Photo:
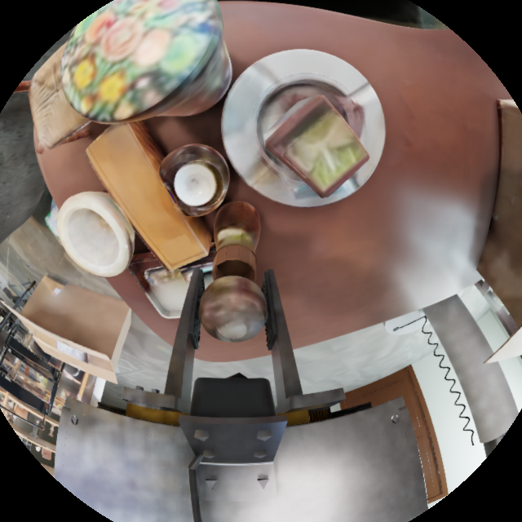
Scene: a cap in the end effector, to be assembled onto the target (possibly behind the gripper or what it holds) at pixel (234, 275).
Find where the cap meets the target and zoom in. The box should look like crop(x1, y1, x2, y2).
crop(150, 200, 290, 340)
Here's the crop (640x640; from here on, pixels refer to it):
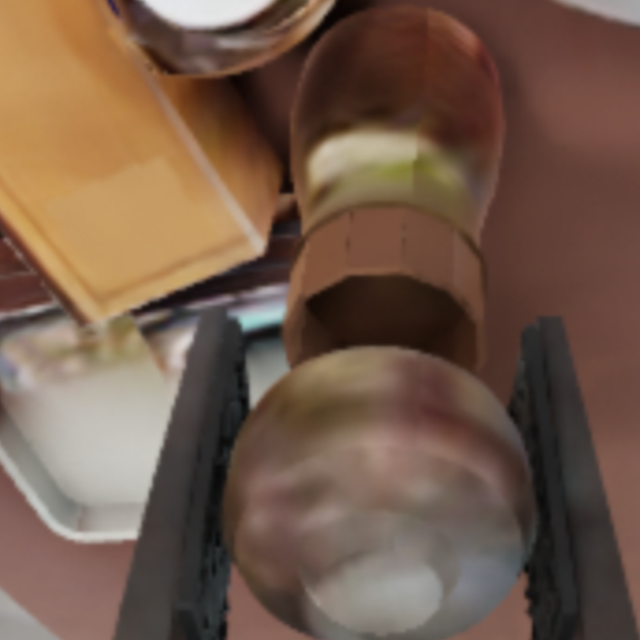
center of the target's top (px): (384, 347)
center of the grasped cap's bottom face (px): (379, 463)
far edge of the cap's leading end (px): (376, 563)
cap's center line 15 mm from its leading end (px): (379, 534)
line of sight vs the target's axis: 43°
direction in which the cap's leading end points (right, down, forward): [-0.10, -0.46, 0.88]
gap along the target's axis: 33.5 mm
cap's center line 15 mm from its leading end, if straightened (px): (376, 547)
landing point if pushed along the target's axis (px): (386, 313)

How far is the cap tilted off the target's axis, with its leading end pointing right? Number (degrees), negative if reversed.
-1

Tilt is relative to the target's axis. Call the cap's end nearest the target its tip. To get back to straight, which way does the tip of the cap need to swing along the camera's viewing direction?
Toward the camera

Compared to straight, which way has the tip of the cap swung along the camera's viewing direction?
Away from the camera

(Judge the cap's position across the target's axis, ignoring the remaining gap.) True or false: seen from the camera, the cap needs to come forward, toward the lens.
False

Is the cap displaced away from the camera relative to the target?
No
